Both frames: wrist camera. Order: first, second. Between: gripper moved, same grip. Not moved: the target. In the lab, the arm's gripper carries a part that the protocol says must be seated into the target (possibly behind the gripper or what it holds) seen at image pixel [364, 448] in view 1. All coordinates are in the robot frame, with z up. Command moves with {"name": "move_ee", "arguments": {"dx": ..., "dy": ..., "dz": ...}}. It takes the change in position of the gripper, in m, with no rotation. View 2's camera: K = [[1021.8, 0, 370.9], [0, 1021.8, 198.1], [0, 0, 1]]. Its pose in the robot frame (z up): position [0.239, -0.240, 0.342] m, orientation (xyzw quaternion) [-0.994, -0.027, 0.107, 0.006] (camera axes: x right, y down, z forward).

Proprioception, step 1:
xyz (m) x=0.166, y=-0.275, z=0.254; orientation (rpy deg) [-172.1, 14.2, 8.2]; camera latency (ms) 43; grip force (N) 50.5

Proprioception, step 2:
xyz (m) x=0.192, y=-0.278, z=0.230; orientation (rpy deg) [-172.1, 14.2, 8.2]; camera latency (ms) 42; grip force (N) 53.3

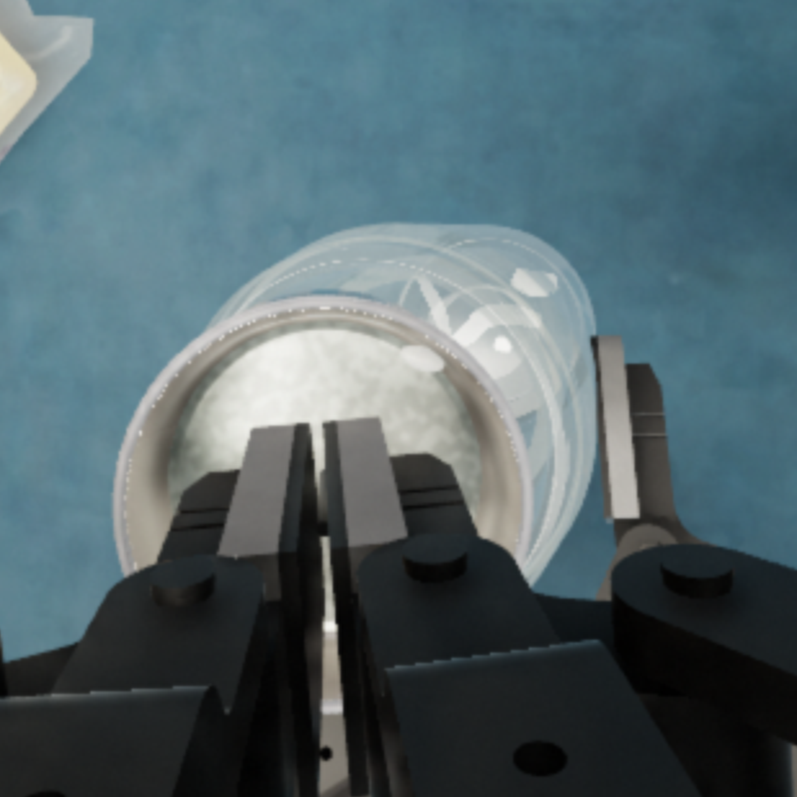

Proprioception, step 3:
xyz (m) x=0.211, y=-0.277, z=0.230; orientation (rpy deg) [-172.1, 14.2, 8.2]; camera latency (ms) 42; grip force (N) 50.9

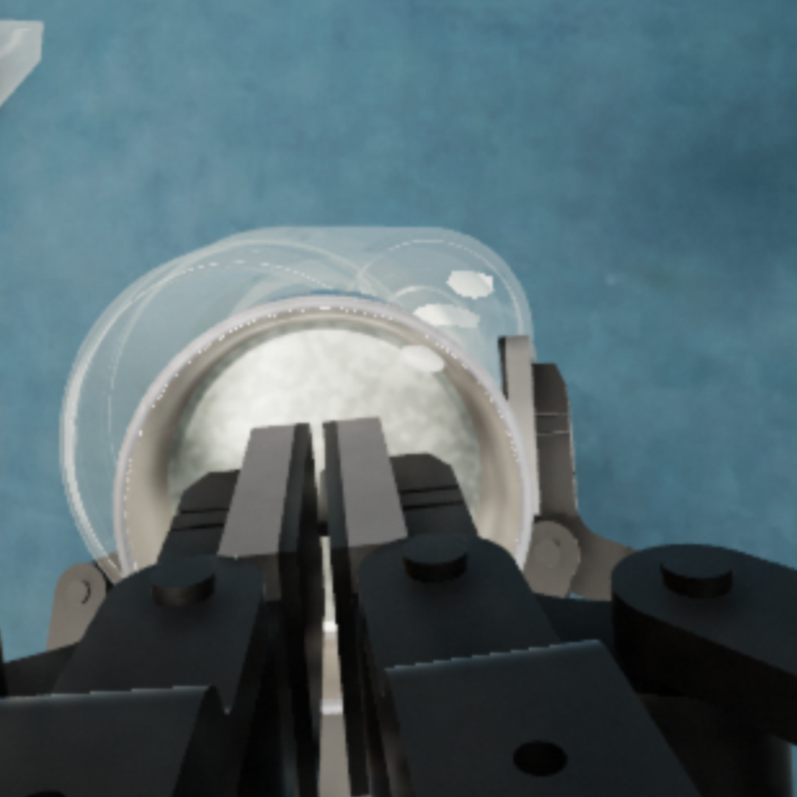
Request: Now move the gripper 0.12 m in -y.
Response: {"name": "move_ee", "arguments": {"dx": 0.000, "dy": -0.120, "dz": 0.000}}

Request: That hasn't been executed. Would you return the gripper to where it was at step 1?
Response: {"name": "move_ee", "arguments": {"dx": -0.045, "dy": 0.002, "dz": 0.024}}
